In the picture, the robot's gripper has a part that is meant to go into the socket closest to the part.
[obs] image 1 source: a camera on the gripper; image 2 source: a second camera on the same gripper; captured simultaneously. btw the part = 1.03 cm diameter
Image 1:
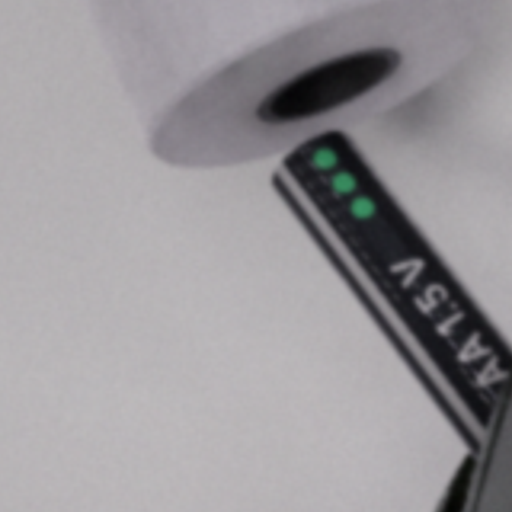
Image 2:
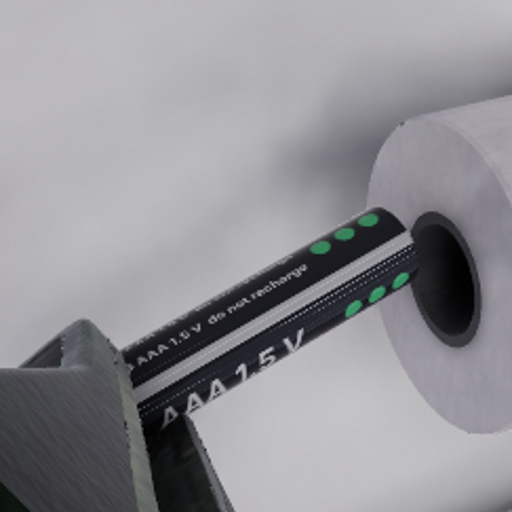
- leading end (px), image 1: x=308, y=157
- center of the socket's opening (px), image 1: x=331, y=86
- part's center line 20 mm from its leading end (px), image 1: x=413, y=294
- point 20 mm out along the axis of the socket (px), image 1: x=407, y=245
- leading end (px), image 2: x=395, y=242
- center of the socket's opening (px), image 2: x=442, y=280
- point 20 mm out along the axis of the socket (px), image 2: x=296, y=319
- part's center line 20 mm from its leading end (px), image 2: x=260, y=320
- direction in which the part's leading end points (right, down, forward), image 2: [0.83, -0.49, 0.26]
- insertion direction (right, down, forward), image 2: [0.93, -0.26, 0.27]
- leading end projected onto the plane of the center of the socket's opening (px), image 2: x=436, y=231
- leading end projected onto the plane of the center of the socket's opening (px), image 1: x=287, y=112
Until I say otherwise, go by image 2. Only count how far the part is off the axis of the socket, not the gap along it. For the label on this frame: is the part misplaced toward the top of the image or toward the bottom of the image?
Top
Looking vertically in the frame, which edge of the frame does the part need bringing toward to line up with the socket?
The bottom edge
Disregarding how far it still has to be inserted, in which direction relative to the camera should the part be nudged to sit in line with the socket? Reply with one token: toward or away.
away
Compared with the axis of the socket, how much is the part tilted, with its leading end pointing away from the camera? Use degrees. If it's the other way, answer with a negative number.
1
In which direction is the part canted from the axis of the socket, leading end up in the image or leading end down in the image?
up
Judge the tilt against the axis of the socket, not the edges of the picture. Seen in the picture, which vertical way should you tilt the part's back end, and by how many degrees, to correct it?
Up, 14°
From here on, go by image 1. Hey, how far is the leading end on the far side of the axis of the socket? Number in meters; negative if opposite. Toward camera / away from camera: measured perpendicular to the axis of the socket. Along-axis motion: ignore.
0.002
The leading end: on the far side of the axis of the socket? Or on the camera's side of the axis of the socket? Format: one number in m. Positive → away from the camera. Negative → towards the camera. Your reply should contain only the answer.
0.002
